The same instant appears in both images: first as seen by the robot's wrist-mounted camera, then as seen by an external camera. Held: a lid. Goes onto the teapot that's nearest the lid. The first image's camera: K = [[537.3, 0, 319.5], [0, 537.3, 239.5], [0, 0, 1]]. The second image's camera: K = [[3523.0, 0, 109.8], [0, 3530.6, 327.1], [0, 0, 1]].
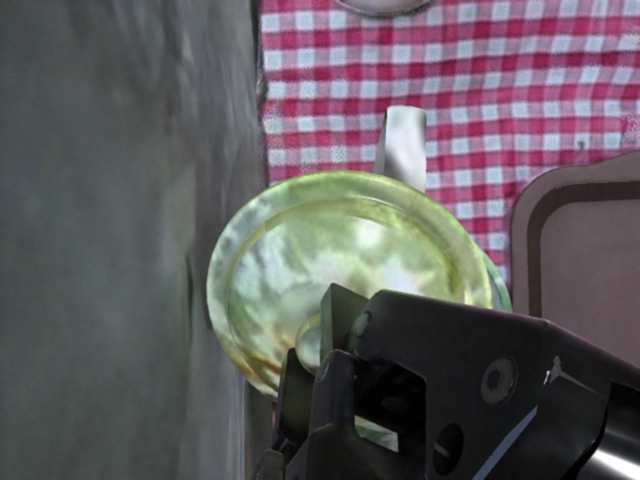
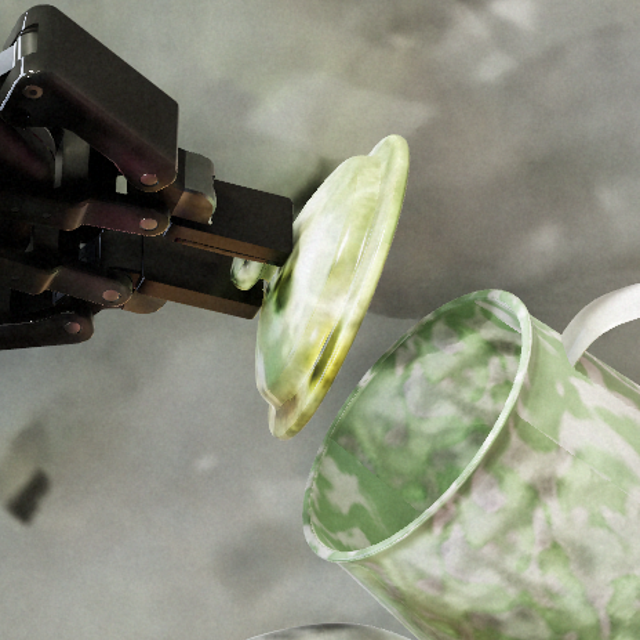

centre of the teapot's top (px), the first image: [395, 326]
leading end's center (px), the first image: [344, 304]
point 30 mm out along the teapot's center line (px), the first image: [405, 341]
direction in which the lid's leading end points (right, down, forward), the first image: [0.16, -0.32, 0.93]
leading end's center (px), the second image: [344, 289]
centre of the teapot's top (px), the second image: [413, 422]
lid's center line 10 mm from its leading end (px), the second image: [313, 277]
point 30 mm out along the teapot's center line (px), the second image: [339, 364]
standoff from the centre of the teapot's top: 35 mm
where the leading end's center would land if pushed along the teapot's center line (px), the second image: [429, 357]
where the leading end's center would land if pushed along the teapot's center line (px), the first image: [342, 293]

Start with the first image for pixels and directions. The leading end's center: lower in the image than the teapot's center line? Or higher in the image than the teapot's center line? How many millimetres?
14 mm higher

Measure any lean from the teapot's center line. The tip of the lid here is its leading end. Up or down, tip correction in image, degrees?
Down 18.4°

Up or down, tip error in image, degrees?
Up 18.4°

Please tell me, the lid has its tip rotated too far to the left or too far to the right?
Too far to the right.

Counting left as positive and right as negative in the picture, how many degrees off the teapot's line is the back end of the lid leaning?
8.5°

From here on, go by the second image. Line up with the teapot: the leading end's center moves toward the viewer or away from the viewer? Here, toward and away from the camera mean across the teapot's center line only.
toward

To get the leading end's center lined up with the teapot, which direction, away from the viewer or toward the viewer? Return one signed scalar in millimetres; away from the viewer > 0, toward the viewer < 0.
-19
